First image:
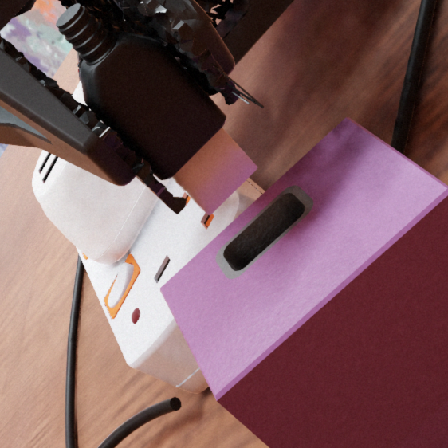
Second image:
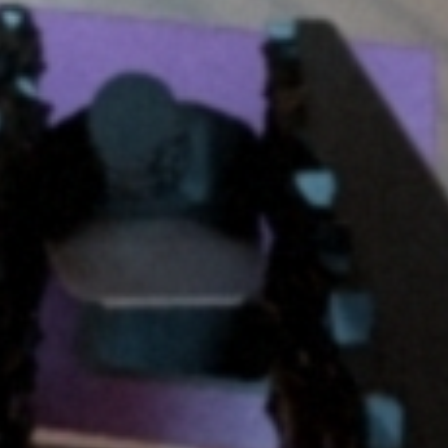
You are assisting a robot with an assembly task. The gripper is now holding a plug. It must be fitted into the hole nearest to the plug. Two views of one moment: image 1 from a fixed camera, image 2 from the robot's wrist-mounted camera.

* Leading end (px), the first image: [228, 187]
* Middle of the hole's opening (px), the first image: [263, 231]
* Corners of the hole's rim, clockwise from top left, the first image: [220, 251], [288, 189], [308, 209], [236, 275]
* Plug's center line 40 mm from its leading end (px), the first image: [81, 29]
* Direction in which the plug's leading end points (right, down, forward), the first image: [0.65, 0.64, 0.40]
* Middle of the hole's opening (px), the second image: [189, 313]
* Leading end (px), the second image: [173, 276]
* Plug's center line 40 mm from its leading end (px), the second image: [135, 130]
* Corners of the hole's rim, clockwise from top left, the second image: [107, 246], [285, 266], [276, 385], [88, 362]
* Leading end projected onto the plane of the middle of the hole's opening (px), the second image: [178, 296]
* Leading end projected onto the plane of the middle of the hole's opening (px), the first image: [270, 229]
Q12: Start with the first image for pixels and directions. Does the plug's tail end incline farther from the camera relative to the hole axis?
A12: No
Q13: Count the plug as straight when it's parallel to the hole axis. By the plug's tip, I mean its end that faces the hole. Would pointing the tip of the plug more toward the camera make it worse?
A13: No
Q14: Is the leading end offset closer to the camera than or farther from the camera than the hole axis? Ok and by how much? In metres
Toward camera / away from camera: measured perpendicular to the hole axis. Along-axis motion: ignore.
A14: Closer, 0.0014 m
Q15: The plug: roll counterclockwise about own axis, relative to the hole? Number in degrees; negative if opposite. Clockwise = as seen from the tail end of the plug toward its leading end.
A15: 6.5
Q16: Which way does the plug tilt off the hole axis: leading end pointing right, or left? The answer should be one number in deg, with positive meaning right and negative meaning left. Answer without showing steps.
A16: -1.3
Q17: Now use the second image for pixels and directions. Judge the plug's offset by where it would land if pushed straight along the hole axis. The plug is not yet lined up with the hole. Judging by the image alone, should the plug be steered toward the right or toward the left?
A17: Toward the right
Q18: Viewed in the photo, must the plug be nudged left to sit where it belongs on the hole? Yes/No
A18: No
